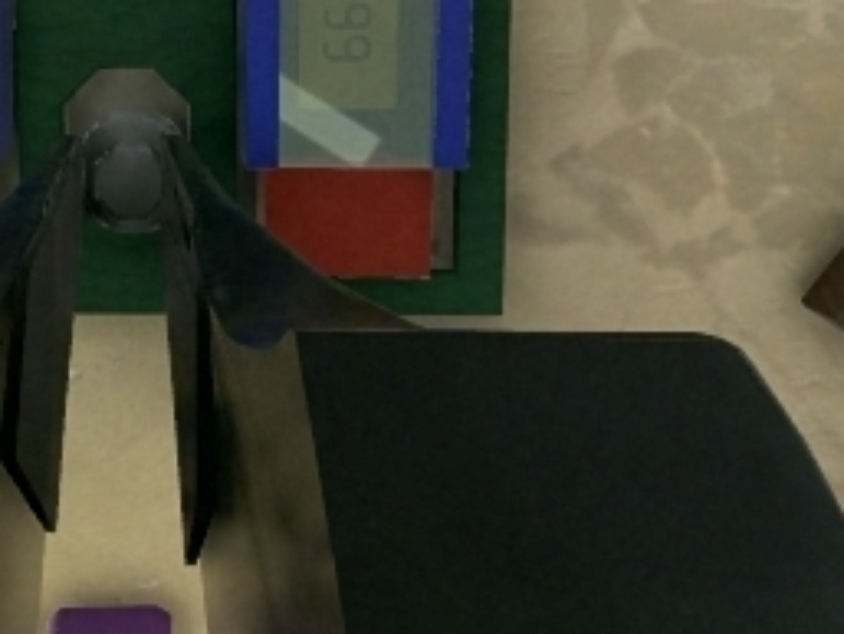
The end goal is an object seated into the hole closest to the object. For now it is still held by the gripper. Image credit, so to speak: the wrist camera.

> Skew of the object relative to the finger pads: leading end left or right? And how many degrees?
0.0°
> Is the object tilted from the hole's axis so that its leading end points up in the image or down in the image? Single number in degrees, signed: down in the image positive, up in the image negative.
8.8
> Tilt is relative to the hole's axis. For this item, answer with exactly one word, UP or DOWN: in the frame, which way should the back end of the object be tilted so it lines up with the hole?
DOWN
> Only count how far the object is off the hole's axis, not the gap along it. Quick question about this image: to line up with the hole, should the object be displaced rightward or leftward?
It should be displaced leftward.
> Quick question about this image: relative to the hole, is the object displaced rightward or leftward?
It's displaced rightward.
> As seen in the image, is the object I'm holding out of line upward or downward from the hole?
downward
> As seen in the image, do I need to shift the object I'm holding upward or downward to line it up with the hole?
upward
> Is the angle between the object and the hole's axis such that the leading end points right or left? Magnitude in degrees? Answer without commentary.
left, 0.8°
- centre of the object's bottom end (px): [134, 165]
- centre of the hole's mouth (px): [126, 131]
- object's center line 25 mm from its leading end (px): [131, 180]
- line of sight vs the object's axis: 6.8°
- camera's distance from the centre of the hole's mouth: 16.8 cm
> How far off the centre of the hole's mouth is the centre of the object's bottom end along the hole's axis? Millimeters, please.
Unclear when looking along the axis: roughly 0 to 5 mm. A side view would settle it.
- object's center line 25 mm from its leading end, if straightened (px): [129, 200]
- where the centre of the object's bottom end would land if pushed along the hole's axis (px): [135, 161]
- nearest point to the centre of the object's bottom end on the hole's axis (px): [125, 134]
